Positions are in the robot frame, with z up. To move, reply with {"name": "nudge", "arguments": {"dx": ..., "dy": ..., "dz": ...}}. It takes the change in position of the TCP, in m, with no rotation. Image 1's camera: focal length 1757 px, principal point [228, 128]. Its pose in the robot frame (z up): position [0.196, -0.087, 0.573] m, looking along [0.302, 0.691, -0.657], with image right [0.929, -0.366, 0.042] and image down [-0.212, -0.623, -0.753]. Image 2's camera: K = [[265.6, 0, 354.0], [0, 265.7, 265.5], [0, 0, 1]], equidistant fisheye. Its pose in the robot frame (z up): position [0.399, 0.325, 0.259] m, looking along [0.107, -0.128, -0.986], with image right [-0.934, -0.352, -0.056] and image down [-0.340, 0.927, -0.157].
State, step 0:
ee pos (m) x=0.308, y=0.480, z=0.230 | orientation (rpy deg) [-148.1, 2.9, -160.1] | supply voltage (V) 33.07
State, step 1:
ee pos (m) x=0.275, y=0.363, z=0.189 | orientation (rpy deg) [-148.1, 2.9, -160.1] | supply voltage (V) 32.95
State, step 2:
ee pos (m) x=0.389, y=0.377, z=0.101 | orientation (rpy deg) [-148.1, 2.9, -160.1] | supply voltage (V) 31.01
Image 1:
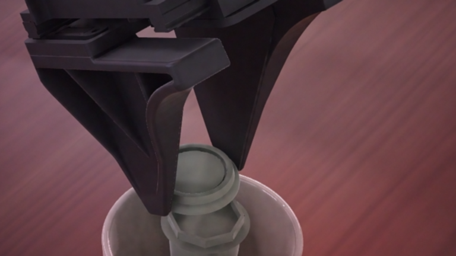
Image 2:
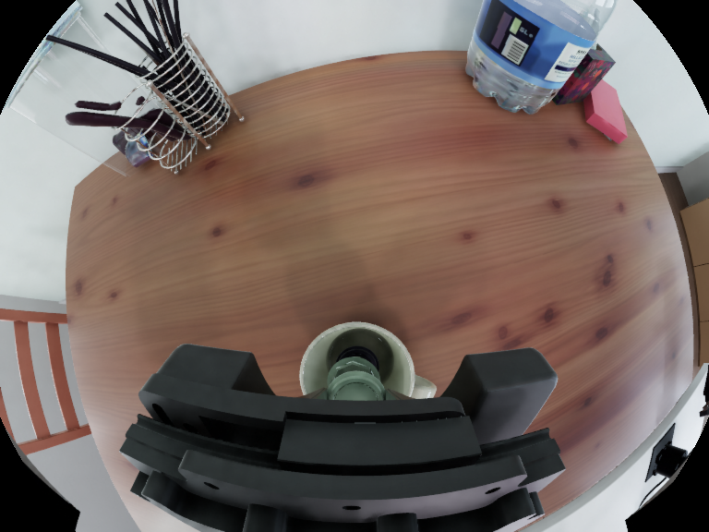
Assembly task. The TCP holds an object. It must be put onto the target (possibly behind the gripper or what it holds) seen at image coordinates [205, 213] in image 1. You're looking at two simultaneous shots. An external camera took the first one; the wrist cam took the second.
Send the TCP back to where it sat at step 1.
{"name": "nudge", "arguments": {"dx": -0.114, "dy": -0.014, "dz": 0.088}}

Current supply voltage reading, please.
31.01 V

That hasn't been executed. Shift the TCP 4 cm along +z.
{"name": "nudge", "arguments": {"dx": 0.000, "dy": 0.000, "dz": 0.040}}

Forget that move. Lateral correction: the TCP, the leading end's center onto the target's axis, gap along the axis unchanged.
{"name": "nudge", "arguments": {"dx": 0.004, "dy": -0.004, "dz": 0.000}}
